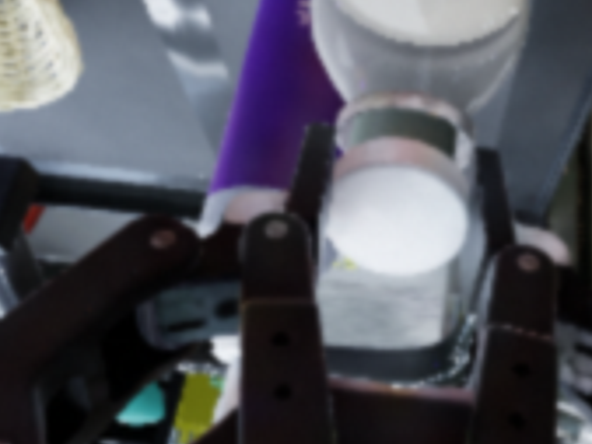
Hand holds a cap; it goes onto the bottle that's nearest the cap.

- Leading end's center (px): [397, 197]
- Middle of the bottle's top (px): [406, 146]
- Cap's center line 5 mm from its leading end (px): [396, 211]
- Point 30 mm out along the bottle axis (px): [392, 259]
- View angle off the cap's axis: 41 degrees
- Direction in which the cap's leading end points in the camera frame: [0.05, -0.64, 0.77]
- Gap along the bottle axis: 14.3 mm
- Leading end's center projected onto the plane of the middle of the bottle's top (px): [404, 145]
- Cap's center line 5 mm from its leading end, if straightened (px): [395, 216]
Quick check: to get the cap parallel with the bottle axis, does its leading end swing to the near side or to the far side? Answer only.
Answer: Near side
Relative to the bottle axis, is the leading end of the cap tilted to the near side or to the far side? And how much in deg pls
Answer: Far side, 23 degrees
